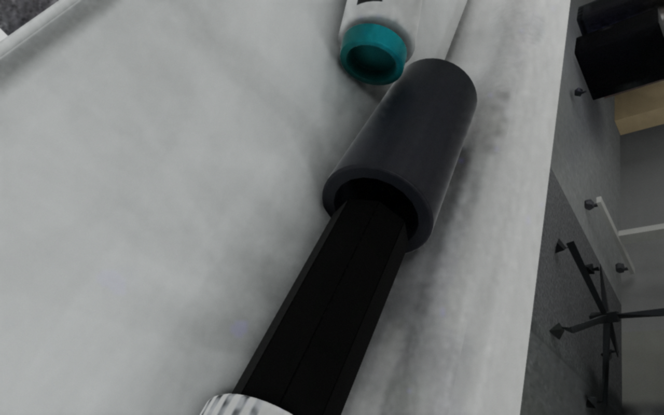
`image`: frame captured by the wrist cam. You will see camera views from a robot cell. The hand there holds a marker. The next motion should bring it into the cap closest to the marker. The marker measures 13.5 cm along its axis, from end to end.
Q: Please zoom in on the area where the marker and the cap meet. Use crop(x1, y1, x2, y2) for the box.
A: crop(140, 25, 530, 415)
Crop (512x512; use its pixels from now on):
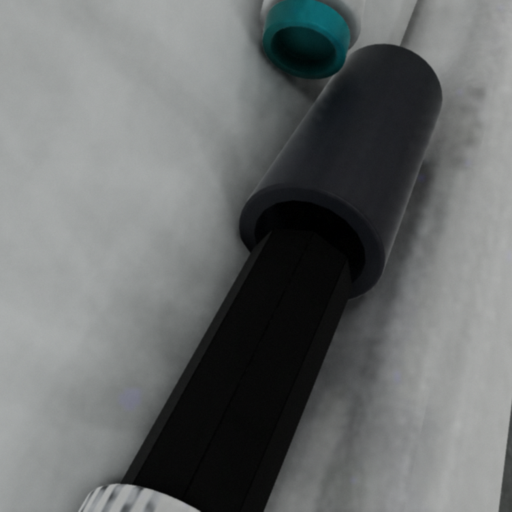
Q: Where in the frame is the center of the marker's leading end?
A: [302, 268]
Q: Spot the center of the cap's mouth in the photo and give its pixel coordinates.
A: [309, 245]
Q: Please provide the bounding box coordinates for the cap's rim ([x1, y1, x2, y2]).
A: [256, 198, 365, 288]
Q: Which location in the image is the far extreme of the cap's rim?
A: [292, 280]
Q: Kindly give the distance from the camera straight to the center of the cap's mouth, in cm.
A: 9.5 cm
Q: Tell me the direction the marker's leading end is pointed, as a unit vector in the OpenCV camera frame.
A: [0.37, -0.63, 0.68]
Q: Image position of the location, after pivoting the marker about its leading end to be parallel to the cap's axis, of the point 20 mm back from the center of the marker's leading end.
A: [242, 386]
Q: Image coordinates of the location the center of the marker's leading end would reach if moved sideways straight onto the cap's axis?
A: [302, 259]
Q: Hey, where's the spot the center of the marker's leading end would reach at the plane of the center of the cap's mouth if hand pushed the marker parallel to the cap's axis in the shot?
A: [309, 254]
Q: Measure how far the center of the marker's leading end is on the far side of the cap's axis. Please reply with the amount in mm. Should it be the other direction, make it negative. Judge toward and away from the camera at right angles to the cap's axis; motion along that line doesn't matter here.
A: 1.6
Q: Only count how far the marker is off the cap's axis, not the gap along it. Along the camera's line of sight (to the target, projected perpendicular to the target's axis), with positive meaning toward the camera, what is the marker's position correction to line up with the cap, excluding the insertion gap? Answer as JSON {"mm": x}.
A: {"mm": 1.6}
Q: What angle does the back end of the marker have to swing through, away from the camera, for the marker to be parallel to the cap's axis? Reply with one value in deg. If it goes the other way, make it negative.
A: 0
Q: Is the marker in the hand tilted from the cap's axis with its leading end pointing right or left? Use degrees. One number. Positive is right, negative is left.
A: -1
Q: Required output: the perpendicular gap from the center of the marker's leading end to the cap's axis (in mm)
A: 1.6
